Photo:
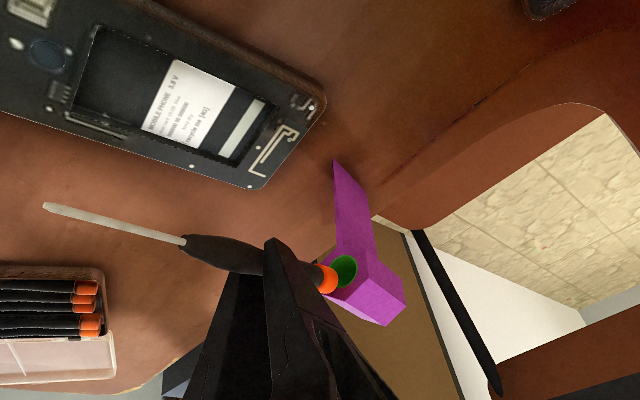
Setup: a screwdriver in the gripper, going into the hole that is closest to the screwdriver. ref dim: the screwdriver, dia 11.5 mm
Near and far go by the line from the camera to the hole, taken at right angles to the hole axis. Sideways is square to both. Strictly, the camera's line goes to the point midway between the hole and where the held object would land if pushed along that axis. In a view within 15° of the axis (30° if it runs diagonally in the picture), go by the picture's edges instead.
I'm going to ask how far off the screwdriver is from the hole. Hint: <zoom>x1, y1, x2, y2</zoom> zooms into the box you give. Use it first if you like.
<zoom>270, 230, 380, 340</zoom>
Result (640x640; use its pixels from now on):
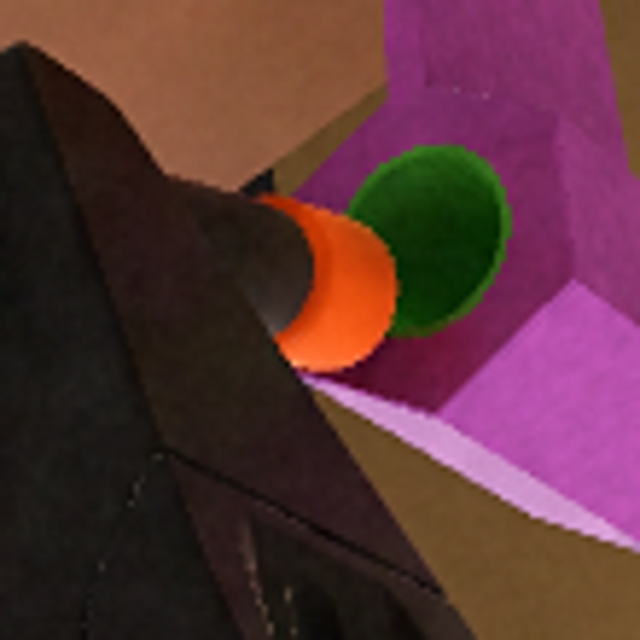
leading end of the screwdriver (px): (335, 294)
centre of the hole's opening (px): (419, 239)
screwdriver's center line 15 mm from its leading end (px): (236, 268)
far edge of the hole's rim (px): (359, 200)
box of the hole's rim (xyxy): [341, 152, 501, 329]
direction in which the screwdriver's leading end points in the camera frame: [0.48, 0.28, 0.83]
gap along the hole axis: 3.4 mm
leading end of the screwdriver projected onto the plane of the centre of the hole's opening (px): (359, 309)
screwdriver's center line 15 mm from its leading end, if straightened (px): (223, 221)
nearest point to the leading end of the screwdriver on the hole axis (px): (397, 223)

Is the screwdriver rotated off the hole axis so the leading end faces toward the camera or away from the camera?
away

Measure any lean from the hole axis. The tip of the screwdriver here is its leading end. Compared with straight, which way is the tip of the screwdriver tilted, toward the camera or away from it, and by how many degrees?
Away from the camera, 12°

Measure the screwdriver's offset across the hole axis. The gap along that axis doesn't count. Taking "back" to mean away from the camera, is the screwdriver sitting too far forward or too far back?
too far back

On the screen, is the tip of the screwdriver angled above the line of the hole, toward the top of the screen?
Yes
